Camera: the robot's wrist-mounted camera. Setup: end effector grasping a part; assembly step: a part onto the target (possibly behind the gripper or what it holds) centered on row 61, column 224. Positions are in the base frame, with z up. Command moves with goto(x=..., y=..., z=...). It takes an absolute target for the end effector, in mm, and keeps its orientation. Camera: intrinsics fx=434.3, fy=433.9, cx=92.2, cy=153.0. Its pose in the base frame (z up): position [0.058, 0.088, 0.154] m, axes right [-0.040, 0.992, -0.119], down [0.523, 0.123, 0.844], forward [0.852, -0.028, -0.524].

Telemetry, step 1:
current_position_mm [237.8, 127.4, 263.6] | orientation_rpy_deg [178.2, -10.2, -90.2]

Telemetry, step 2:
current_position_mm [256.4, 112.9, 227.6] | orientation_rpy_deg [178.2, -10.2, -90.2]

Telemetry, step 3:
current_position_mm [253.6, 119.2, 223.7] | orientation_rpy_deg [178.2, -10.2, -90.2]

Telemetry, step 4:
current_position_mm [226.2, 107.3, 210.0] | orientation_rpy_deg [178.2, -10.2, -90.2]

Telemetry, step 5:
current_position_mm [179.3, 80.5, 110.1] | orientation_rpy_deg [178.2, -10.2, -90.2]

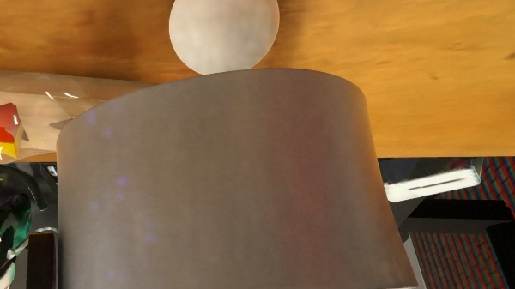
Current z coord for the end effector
110.1

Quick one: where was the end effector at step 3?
[253.6, 119.2, 223.7]

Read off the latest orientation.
[178.2, -10.2, -90.2]

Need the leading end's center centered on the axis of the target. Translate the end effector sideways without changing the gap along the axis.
goto(x=176.9, y=88.9, z=110.1)
